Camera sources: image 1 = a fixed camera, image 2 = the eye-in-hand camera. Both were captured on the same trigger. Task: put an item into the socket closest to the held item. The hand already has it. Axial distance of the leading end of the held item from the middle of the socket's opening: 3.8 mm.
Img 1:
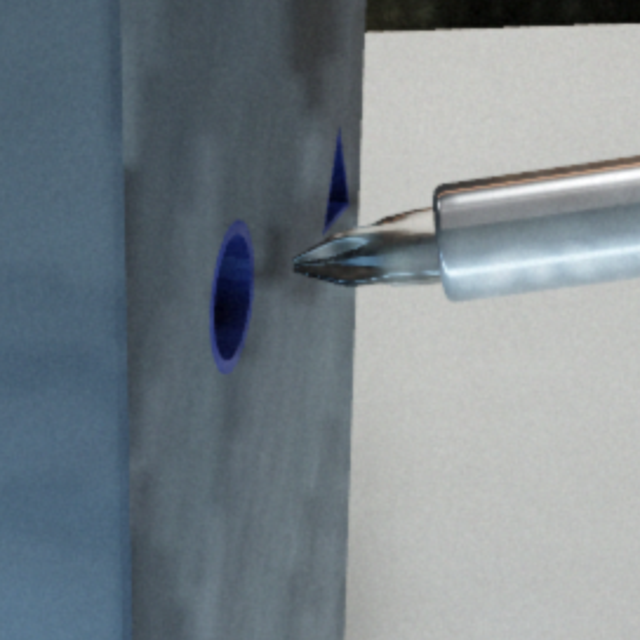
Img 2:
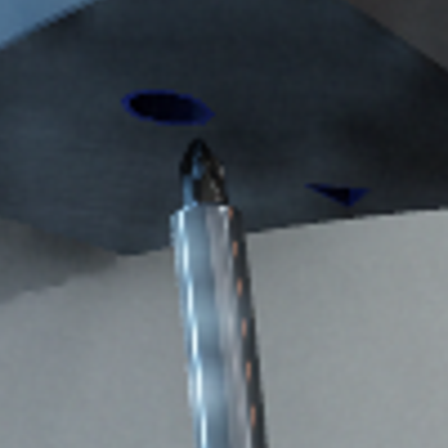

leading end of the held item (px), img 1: (293, 265)
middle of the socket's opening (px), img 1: (232, 297)
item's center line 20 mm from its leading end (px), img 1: (537, 231)
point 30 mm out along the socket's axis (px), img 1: (604, 333)
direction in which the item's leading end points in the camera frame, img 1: [-0.97, 0.10, 0.22]
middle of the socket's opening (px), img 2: (167, 108)
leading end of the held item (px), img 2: (197, 139)
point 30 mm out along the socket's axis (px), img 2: (135, 295)
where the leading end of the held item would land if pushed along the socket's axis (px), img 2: (201, 117)
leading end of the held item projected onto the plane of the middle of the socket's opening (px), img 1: (249, 261)
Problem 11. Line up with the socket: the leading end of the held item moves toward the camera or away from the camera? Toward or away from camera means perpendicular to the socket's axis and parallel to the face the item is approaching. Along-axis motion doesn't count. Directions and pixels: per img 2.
toward
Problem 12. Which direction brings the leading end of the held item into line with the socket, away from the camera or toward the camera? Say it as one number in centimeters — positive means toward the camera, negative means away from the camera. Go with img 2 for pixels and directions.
+0.14
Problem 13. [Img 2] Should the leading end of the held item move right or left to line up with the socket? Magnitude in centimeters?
left, 0.47 cm
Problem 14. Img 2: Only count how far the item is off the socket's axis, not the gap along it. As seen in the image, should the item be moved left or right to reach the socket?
Left
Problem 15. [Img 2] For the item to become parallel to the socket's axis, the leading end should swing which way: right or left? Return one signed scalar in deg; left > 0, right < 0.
-14
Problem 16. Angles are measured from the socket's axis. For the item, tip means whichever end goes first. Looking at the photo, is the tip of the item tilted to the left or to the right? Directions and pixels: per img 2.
To the left.
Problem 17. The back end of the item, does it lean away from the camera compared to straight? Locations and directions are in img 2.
No
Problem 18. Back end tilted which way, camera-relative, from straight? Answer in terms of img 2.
Toward the camera.
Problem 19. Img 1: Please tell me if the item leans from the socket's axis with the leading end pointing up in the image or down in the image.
down
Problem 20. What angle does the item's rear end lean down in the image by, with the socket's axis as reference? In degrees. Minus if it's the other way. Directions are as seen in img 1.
-13
